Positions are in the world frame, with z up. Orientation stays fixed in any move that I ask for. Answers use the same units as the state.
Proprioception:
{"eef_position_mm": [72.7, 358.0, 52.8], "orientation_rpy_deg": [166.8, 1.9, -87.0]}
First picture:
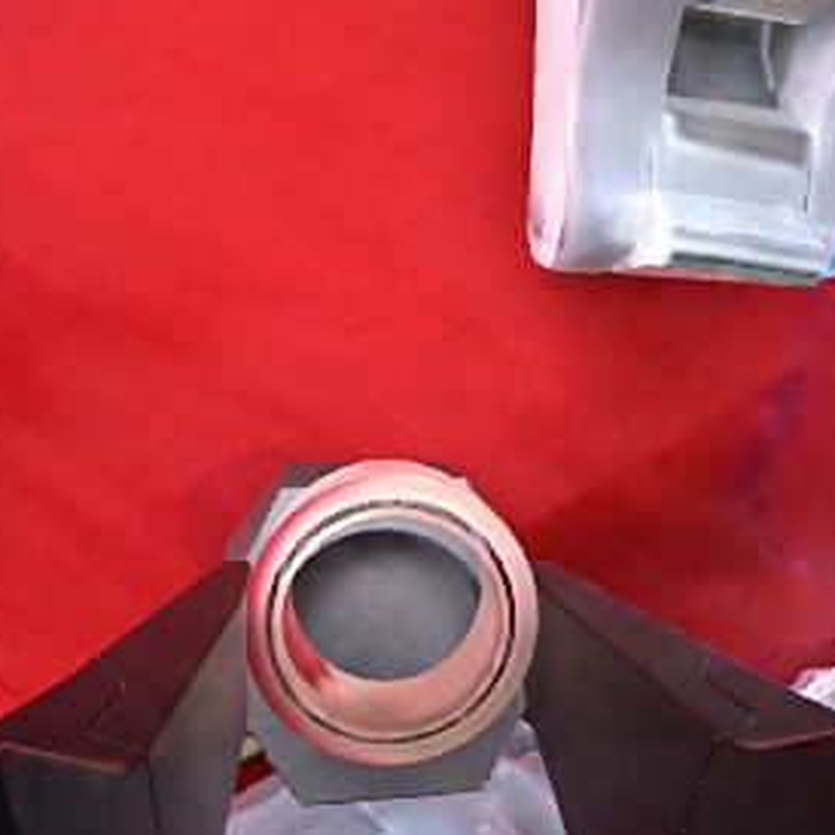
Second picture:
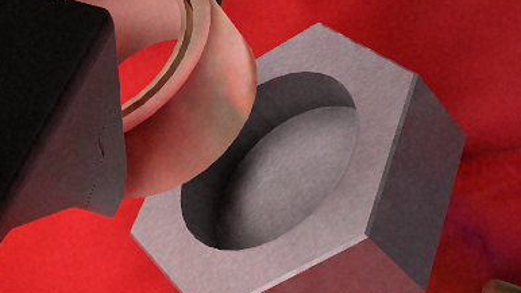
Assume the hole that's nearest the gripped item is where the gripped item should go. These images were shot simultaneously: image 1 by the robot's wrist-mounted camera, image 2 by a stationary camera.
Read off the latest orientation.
[166.8, 1.9, -87.0]
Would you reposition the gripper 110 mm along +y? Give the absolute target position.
[72.7, 468.0, 52.8]
